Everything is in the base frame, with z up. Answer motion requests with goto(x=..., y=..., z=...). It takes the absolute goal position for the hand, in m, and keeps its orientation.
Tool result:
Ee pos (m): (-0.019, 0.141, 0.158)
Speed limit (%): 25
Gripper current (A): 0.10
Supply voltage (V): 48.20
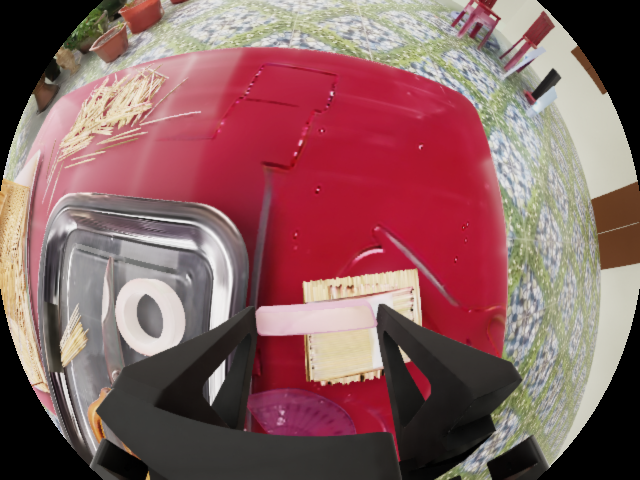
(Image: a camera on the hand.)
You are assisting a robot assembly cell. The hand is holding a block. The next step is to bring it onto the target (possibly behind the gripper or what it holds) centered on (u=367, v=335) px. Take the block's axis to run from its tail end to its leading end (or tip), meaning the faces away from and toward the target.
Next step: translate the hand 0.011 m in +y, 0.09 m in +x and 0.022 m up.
goto(x=0.071, y=0.152, z=0.180)
